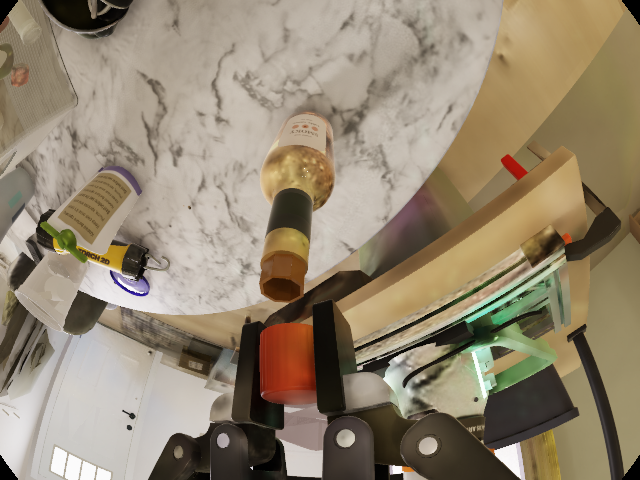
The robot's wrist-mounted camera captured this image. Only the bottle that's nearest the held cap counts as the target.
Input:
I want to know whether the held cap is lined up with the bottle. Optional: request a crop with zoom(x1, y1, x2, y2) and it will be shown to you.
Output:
zoom(170, 240, 390, 460)
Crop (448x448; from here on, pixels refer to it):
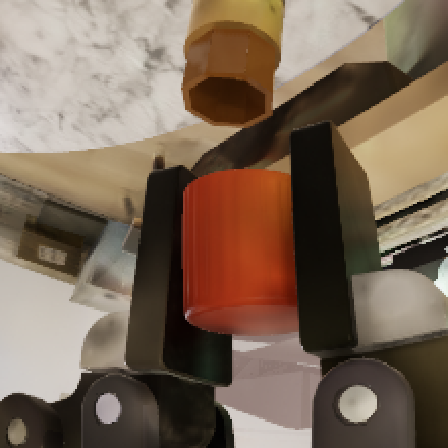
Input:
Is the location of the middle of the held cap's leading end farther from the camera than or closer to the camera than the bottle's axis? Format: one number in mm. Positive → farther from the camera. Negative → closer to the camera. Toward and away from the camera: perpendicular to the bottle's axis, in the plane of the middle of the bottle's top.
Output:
-1
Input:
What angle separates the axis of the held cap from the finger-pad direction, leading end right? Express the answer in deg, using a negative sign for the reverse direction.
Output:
1
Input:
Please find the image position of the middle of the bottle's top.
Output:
(228, 101)
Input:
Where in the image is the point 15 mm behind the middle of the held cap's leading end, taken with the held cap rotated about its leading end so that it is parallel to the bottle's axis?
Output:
(246, 283)
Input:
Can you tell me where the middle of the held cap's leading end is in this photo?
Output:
(252, 200)
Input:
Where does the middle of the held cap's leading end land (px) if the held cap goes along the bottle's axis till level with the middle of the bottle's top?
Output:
(259, 100)
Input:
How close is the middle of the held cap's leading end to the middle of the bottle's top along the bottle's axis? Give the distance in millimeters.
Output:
22 mm
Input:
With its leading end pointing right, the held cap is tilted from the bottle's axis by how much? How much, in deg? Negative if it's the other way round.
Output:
-3
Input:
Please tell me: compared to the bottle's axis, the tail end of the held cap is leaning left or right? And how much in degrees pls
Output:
3° right
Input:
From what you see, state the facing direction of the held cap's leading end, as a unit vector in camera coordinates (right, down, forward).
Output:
[-0.05, -0.67, 0.74]
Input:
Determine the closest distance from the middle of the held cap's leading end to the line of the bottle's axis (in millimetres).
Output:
6
